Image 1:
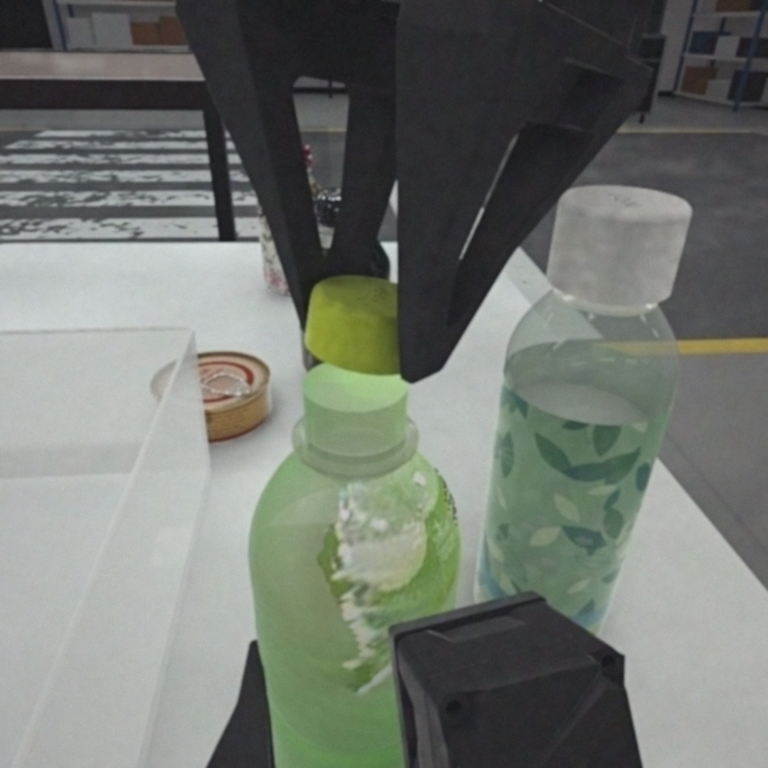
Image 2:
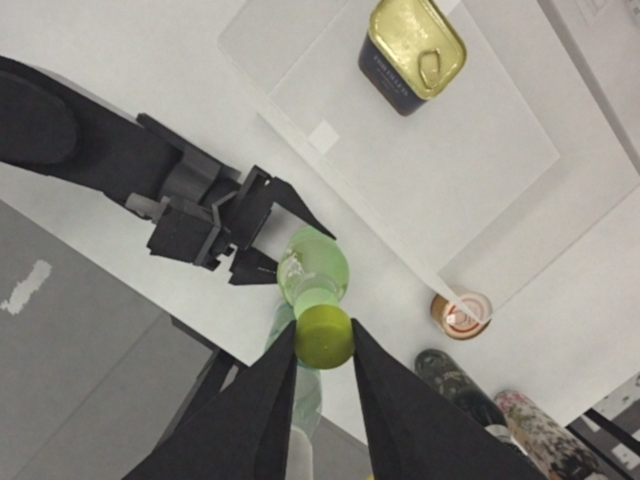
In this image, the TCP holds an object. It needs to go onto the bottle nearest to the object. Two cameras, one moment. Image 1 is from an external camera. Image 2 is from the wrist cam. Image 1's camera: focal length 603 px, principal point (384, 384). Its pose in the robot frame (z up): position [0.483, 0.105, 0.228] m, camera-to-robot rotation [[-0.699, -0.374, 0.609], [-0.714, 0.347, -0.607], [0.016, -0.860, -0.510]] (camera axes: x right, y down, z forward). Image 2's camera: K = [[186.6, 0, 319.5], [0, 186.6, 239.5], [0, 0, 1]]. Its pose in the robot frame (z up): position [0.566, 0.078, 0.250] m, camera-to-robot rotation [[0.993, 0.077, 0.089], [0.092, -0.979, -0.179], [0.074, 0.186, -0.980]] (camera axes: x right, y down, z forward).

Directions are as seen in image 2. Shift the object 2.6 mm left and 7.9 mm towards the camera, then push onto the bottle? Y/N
No. Tilt the object's rear end 6 degrees right and 8 degrees towards the camera, pivoting on its leading end. Then make that move, and guide it straight on.
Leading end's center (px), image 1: (365, 347)
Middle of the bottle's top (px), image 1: (355, 382)
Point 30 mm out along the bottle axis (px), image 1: (354, 263)
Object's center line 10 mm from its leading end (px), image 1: (371, 309)
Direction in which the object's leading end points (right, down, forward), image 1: [-0.17, 0.87, 0.45]
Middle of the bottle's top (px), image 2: (316, 309)
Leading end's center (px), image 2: (323, 327)
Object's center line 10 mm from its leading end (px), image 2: (324, 342)
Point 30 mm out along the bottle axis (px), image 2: (321, 349)
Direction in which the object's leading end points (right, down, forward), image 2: [0.01, -0.33, 0.95]
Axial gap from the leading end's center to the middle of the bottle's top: 5.6 mm
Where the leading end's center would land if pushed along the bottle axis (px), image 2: (323, 320)
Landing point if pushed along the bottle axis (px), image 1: (365, 366)
